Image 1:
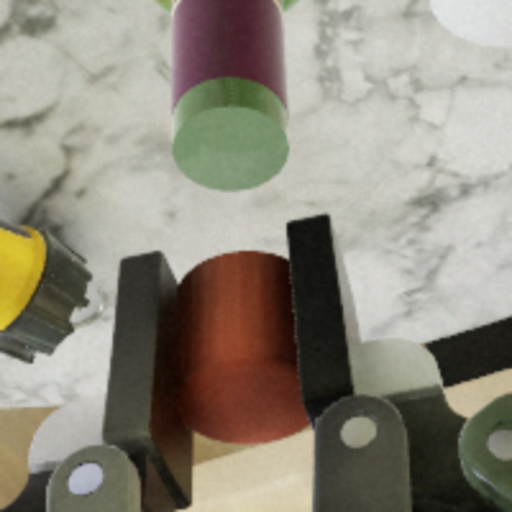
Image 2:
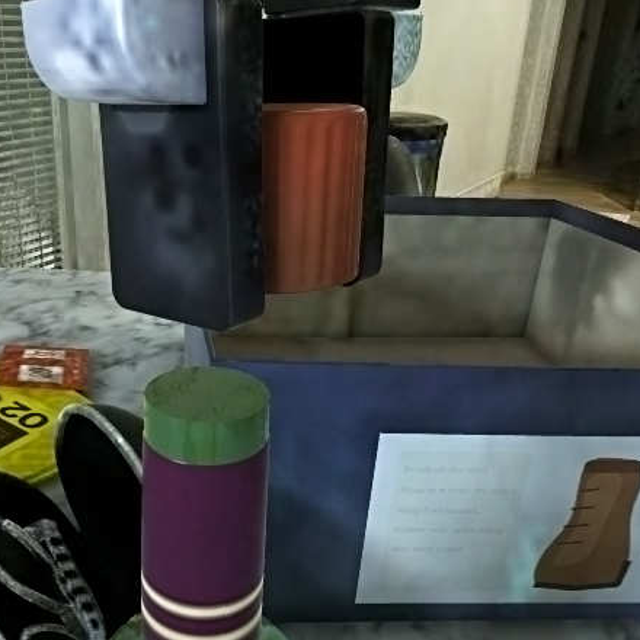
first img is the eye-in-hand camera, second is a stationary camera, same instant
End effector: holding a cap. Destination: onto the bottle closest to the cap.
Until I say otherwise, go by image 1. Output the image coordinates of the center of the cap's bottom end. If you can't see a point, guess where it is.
(246, 298)
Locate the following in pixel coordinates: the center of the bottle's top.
(231, 151)
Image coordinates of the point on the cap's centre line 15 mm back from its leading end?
(249, 369)
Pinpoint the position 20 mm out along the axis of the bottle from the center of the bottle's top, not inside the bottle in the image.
(233, 236)
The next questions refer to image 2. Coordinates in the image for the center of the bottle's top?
(207, 391)
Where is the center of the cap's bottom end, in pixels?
(269, 271)
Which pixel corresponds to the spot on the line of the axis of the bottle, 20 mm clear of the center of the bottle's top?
(209, 274)
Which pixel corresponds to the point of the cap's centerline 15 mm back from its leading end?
(272, 161)
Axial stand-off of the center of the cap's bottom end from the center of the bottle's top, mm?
23.3 mm
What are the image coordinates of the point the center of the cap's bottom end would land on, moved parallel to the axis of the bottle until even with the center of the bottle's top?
(261, 419)
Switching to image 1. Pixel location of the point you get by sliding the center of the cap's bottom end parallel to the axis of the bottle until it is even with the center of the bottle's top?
(242, 199)
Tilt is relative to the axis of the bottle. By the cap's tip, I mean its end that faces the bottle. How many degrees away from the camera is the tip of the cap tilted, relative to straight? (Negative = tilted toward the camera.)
3°
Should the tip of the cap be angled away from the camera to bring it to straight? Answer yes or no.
no
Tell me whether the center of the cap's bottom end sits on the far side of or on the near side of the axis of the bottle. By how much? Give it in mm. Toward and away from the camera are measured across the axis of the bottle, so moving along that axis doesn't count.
12.2 mm to the far side
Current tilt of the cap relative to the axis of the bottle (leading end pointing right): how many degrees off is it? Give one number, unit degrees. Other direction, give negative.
0
